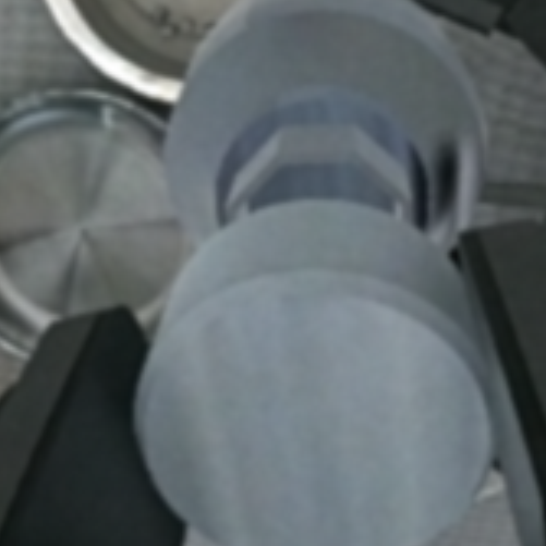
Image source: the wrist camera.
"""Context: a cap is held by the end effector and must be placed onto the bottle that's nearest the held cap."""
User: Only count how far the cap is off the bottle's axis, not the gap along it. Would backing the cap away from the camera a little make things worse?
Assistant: No

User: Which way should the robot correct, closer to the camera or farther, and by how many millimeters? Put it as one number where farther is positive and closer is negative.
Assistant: +2 mm

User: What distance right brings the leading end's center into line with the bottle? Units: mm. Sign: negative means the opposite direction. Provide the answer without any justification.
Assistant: 0

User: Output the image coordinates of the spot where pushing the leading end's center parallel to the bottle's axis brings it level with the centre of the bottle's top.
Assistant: (323, 224)

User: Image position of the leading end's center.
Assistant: (320, 347)

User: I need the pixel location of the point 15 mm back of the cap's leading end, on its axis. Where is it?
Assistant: (316, 436)

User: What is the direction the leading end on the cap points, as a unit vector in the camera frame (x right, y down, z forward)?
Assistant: [0.00, -0.56, 0.83]

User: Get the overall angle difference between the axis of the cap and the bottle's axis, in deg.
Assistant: 1°
